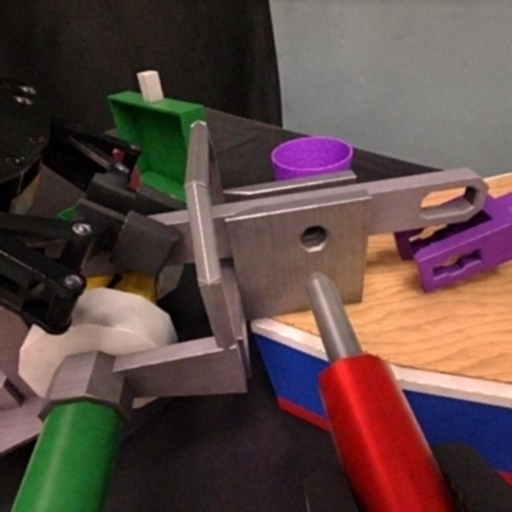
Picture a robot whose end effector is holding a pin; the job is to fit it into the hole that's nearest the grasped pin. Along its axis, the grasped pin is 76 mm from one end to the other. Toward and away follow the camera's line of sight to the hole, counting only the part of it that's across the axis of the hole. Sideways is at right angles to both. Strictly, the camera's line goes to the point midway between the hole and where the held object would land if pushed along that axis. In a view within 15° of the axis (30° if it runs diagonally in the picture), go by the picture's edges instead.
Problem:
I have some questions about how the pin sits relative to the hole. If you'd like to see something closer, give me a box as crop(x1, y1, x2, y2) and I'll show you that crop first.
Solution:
crop(240, 190, 400, 350)
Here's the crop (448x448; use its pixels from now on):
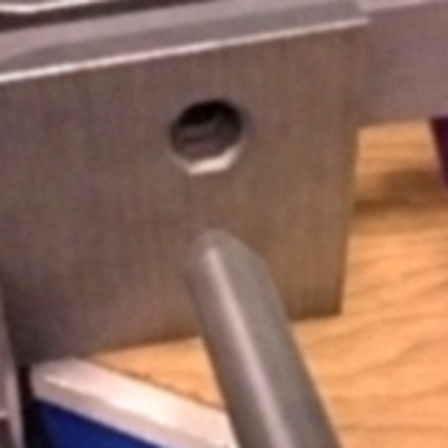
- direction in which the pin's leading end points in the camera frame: [-0.13, -0.64, 0.76]
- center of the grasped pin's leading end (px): (210, 242)
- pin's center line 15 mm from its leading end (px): (250, 348)
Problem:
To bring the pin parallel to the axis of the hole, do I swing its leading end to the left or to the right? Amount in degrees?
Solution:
right, 1 degree
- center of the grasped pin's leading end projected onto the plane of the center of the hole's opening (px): (168, 123)
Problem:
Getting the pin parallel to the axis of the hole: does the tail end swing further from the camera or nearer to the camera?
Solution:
nearer
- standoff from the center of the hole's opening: 23 mm
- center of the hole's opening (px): (208, 135)
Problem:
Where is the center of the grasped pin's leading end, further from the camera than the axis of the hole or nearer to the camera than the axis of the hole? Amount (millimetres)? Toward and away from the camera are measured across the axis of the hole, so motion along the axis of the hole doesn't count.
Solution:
nearer, 4 mm
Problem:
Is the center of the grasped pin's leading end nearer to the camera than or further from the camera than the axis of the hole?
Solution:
nearer
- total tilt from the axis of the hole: 3 degrees
